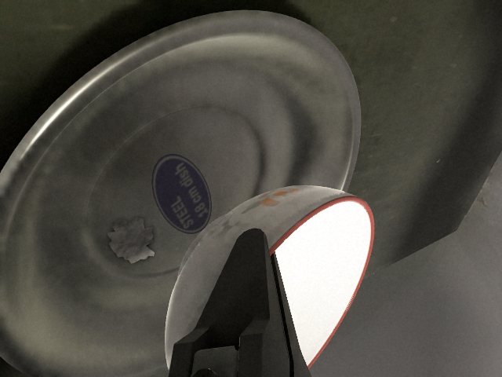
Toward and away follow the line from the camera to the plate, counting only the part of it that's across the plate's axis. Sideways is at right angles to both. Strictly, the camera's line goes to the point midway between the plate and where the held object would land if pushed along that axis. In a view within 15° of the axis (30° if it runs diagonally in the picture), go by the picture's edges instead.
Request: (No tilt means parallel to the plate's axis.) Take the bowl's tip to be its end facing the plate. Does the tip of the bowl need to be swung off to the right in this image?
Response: Yes.

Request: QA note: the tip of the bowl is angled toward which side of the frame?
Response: Left

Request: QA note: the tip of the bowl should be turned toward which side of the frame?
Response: Right

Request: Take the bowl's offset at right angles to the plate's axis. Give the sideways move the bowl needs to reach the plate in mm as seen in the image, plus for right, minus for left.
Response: +6.1 mm

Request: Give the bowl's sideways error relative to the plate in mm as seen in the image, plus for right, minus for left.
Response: -6.1 mm

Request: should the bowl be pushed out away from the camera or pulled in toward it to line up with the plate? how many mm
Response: pulled in toward the camera, 1.4 mm
